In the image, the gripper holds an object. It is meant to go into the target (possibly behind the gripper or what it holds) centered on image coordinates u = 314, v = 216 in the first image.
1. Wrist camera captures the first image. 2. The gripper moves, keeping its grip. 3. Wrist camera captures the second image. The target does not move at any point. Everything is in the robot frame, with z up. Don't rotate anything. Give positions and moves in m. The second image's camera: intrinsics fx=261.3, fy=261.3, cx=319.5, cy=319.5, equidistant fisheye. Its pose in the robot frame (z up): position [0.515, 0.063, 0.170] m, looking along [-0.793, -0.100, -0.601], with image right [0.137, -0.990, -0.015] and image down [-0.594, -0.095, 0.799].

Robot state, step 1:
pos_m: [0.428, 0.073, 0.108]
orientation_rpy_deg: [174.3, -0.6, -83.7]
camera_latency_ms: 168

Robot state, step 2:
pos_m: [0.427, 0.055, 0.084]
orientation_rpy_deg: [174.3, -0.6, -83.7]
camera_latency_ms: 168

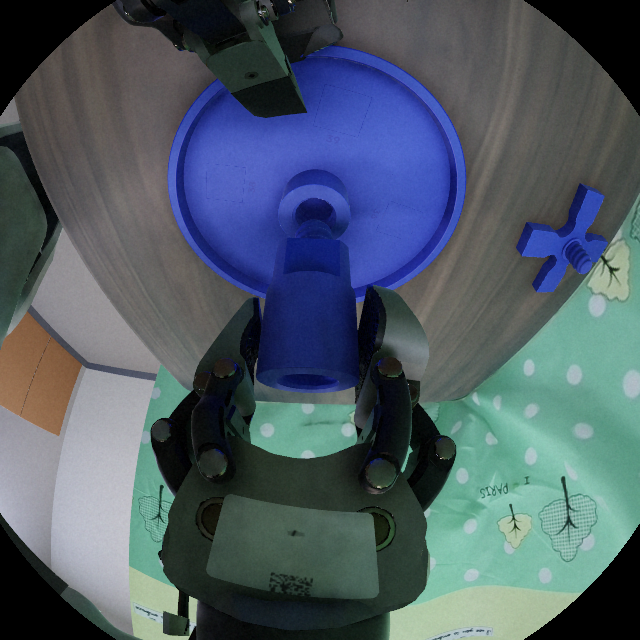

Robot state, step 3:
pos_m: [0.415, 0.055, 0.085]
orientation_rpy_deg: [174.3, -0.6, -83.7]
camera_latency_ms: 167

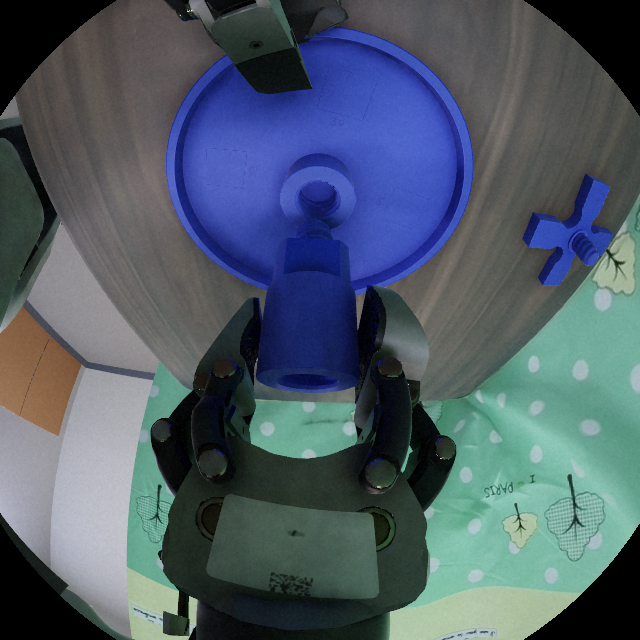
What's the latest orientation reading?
[174.3, -0.6, -83.7]
